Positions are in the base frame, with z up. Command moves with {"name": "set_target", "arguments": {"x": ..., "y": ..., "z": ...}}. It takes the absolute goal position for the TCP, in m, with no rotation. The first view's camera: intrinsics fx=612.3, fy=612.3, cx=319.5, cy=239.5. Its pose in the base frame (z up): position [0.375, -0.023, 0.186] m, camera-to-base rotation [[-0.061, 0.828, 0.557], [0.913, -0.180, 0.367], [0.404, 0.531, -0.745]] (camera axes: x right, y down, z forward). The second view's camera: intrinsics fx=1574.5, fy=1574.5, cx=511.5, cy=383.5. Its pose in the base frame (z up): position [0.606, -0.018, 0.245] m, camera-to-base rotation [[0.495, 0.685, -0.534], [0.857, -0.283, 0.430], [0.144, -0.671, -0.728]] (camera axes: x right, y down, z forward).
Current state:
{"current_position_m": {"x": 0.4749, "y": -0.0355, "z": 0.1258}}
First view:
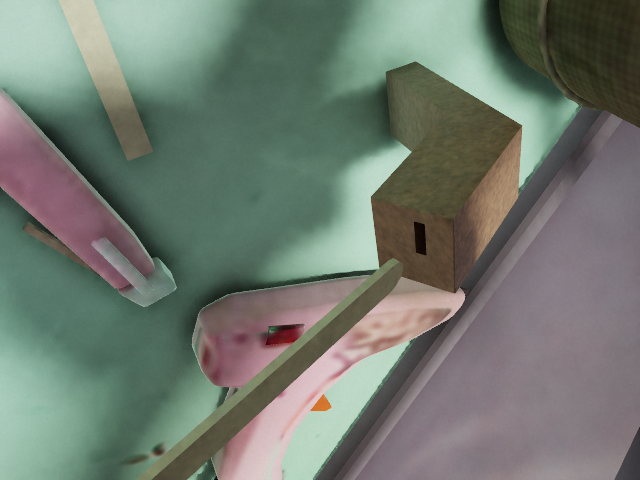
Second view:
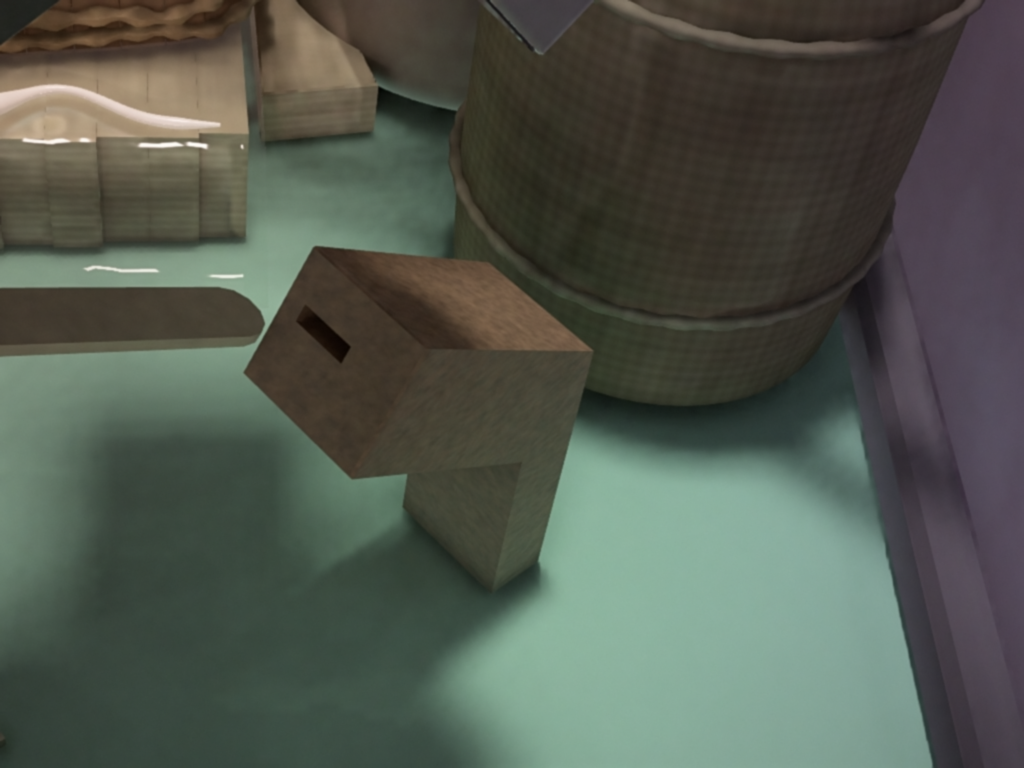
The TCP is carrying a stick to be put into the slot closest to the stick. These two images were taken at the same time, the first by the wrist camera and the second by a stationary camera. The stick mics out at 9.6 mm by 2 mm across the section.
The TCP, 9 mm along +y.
{"name": "set_target", "arguments": {"x": 0.4749, "y": -0.0265, "z": 0.1258}}
